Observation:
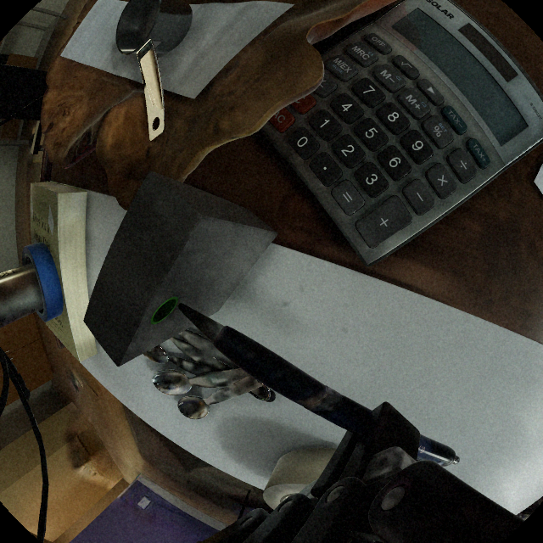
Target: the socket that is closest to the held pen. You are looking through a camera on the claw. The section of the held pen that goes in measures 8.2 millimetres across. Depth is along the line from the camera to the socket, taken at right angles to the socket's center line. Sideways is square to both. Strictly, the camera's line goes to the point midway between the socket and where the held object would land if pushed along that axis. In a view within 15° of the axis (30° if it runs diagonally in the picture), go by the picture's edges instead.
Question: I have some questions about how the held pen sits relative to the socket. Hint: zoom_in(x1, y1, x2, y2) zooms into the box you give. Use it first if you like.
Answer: zoom_in(100, 240, 260, 400)
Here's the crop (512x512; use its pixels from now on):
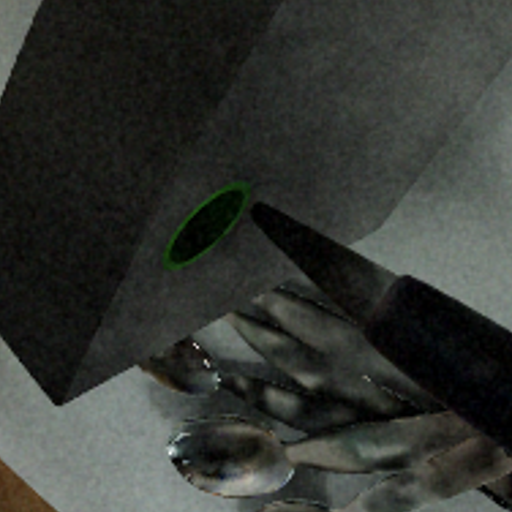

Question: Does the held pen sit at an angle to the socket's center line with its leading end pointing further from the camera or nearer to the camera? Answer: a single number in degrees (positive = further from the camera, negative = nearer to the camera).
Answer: -1

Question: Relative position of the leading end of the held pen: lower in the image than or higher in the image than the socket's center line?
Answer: higher

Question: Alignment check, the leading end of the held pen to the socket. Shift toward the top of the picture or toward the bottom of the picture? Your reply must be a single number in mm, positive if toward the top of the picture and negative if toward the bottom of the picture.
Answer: -5

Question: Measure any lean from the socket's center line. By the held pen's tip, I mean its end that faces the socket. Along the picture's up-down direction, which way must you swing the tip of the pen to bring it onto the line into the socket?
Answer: Upward

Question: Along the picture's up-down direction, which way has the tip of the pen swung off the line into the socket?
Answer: Downward
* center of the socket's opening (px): [207, 226]
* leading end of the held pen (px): [252, 206]
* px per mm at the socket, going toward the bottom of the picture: 9.5
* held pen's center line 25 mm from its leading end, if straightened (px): [432, 377]
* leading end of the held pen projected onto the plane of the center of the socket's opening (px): [239, 193]
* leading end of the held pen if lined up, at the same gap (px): [220, 240]
